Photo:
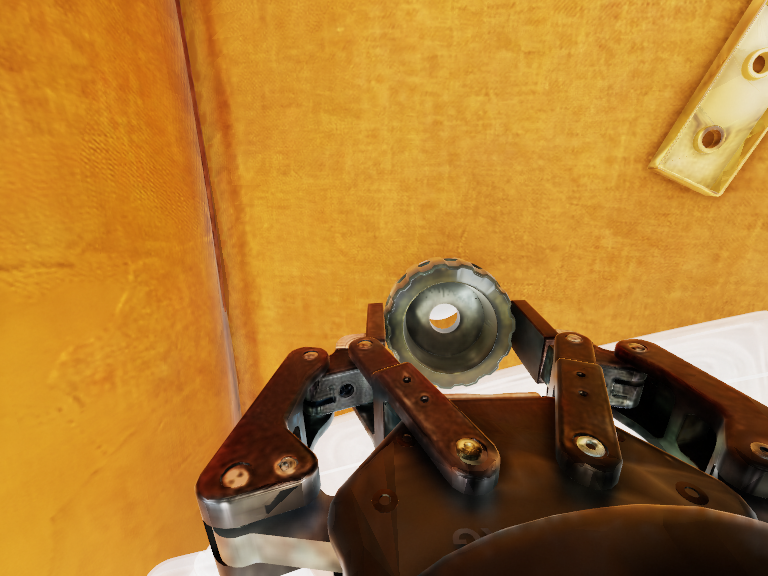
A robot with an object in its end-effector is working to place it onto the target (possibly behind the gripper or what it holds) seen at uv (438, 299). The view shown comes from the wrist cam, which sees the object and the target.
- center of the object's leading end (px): x=442, y=314
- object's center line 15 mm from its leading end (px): x=446, y=320
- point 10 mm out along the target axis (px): x=440, y=306
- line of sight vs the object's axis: 14 degrees
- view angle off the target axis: 21 degrees
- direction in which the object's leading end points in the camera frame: [0.06, -0.14, 0.99]
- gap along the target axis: 12.2 mm
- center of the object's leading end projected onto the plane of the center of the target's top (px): x=440, y=305
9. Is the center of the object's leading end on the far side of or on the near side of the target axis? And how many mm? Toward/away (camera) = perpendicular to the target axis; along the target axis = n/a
3.7 mm to the far side
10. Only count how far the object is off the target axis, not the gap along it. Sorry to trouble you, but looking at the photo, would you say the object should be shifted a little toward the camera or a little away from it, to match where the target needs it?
toward
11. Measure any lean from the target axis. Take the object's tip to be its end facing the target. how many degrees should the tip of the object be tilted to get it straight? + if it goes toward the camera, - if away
+10°
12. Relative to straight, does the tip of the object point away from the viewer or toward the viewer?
away
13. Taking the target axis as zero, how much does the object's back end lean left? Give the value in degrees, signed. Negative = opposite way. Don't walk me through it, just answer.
-3
